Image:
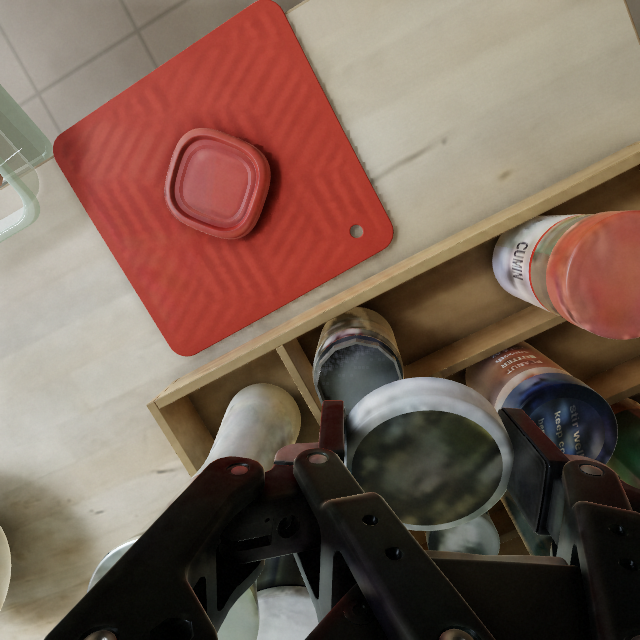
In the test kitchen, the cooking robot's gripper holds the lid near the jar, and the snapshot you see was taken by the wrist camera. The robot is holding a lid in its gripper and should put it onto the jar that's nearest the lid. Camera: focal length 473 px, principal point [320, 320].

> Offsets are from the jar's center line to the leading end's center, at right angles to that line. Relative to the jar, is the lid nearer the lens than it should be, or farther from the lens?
Nearer
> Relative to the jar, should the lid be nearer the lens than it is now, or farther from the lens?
Farther
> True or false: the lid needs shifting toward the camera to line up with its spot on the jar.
False
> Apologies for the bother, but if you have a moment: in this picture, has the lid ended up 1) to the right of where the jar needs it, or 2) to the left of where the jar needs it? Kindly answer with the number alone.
1
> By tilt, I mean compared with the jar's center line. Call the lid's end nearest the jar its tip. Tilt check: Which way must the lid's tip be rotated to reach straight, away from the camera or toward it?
The tip must be rotated 14° away from the camera.
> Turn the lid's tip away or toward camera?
away
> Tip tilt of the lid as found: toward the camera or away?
As found, the tip is tilted 14° toward the camera.
